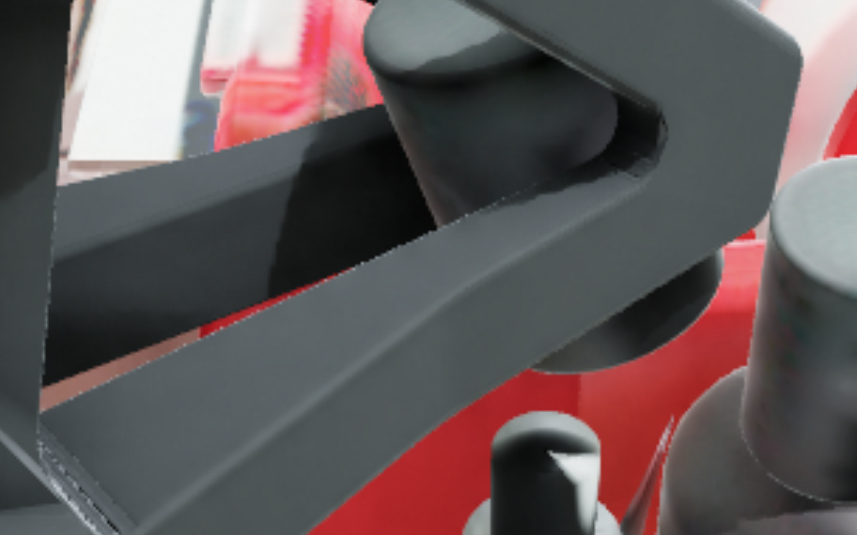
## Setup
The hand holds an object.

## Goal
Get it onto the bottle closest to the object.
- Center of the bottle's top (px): (546, 450)
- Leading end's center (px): (603, 291)
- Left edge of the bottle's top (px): (490, 447)
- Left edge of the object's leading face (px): (483, 316)
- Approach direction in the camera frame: [-0.09, 0.70, 0.71]
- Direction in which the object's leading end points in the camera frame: [0.23, 0.72, 0.65]
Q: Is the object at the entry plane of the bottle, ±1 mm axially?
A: No
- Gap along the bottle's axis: 0.0096 m
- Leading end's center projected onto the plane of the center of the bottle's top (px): (598, 373)
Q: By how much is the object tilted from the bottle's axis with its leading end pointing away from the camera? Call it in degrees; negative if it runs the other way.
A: -4
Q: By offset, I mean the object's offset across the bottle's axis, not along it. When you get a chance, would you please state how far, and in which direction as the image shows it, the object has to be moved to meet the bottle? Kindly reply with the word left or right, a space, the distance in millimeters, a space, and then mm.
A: left 4.1 mm
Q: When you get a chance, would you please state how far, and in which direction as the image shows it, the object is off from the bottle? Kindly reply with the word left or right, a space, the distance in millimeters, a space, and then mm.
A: right 4.1 mm
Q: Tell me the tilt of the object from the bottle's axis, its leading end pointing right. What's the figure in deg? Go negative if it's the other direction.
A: +19
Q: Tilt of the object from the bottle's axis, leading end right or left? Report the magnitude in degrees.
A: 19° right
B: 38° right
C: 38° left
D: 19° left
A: A
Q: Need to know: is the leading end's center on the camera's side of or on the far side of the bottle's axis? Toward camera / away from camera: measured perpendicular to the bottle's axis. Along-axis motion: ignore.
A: Far side
